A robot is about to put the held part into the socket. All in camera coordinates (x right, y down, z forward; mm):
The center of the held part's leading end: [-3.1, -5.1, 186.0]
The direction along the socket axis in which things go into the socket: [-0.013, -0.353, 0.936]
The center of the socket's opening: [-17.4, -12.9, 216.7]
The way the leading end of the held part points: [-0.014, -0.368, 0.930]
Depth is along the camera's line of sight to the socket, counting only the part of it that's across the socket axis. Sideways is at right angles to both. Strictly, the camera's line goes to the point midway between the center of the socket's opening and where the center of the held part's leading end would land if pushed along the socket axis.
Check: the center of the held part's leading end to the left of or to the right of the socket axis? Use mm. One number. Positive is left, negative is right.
-13.3
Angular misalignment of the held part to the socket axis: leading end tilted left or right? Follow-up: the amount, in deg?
0°
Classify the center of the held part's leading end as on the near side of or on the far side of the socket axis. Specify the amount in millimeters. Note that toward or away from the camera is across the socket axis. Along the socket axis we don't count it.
near side, 5.2 mm
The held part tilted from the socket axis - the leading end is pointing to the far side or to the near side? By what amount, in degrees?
near side, 1°
